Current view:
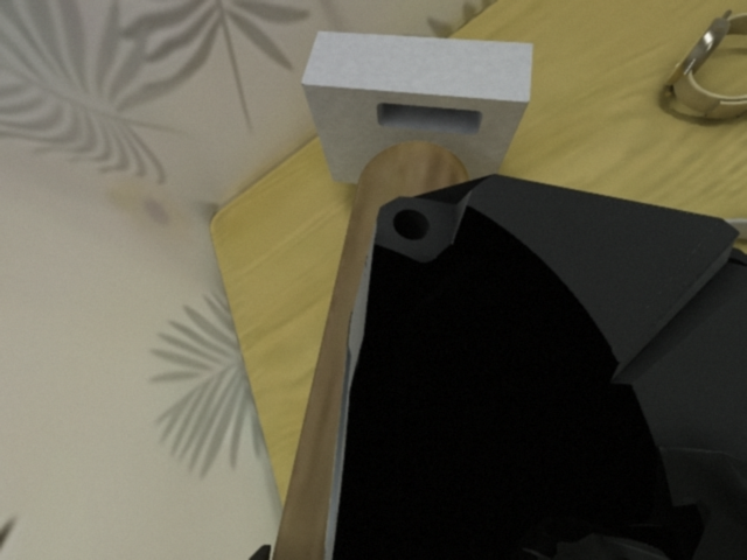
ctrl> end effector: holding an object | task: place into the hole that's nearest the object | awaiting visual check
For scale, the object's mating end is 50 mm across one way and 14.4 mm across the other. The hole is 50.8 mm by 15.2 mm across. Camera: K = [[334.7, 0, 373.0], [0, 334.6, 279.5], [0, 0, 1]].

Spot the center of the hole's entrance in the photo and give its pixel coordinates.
(427, 119)
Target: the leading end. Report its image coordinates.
(420, 149)
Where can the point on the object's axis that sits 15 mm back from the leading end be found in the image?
(416, 175)
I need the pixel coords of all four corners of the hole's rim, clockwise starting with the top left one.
(376, 102), (484, 111), (477, 135), (378, 126)
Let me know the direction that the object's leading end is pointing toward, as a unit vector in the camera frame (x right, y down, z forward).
[0.18, -0.94, 0.30]
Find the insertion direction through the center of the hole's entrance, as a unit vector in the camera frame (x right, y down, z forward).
[0.18, -0.94, 0.30]
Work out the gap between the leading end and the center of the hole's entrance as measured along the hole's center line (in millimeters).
19
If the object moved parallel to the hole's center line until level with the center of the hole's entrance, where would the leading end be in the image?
(425, 117)
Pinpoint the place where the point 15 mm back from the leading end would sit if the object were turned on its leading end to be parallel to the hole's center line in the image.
(415, 175)
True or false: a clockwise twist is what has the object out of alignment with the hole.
False
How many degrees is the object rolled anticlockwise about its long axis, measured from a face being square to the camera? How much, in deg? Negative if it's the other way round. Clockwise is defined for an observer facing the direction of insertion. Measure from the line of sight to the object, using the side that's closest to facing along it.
5.6
